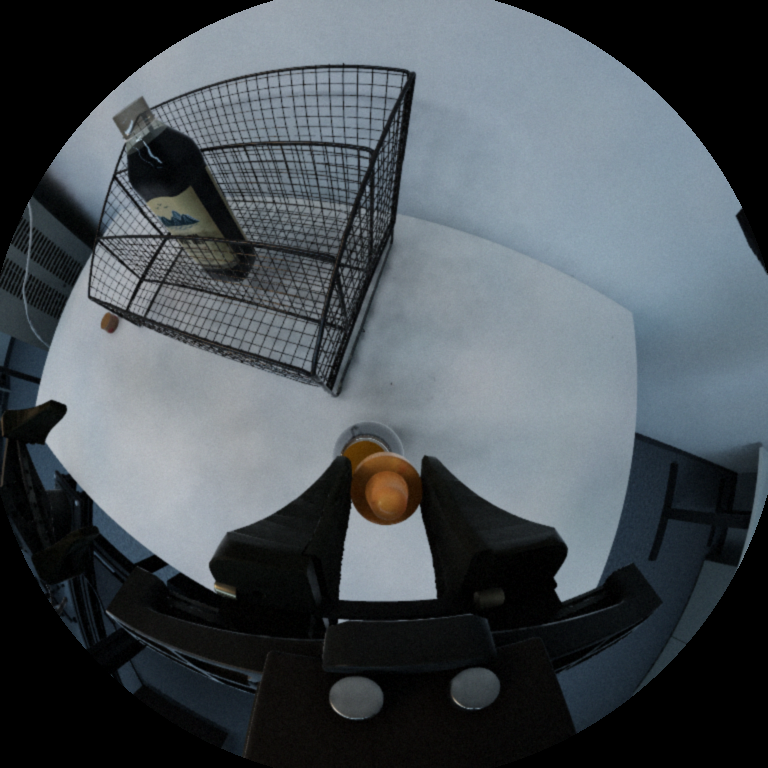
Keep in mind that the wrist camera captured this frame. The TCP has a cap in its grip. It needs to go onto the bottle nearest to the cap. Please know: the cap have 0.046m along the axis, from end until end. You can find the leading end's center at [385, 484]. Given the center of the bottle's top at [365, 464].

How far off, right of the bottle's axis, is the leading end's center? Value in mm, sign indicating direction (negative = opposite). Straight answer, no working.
10.0
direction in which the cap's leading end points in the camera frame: [-0.02, 0.21, 0.98]
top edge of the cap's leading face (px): [385, 451]

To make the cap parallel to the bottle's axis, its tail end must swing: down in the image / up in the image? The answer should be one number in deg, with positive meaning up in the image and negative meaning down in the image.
-1
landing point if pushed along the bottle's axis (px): [384, 479]

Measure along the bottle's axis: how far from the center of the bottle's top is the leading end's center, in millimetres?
Unclear when looking along the axis: about 12 to 28 mm. A side view would settle it.
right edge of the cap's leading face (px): [418, 483]
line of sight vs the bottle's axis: 6°

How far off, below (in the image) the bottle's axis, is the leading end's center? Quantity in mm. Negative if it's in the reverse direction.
8.1

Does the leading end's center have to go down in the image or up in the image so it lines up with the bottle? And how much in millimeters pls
up, 8.1 mm
